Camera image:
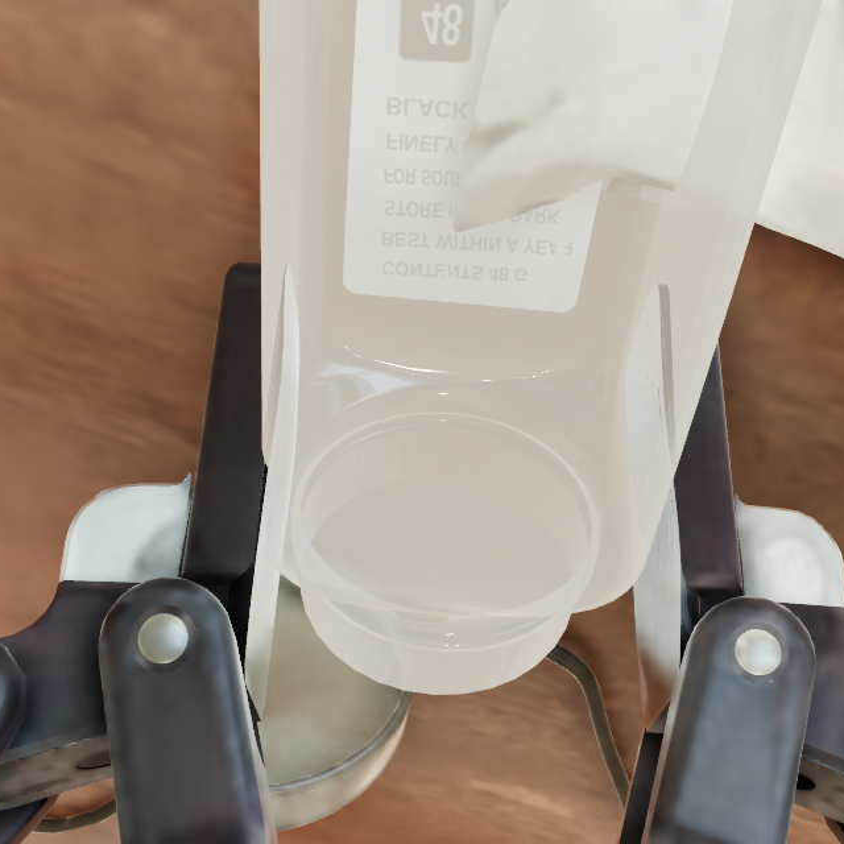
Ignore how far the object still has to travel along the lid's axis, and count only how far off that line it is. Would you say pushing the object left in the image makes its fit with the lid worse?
No

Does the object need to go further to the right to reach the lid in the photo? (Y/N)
N

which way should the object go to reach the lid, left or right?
left

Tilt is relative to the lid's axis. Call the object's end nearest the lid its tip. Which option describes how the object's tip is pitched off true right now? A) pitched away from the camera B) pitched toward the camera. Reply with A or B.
A

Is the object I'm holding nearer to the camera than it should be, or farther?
It's nearer than it should be.

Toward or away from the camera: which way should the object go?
Away from the camera

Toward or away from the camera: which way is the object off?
Toward the camera
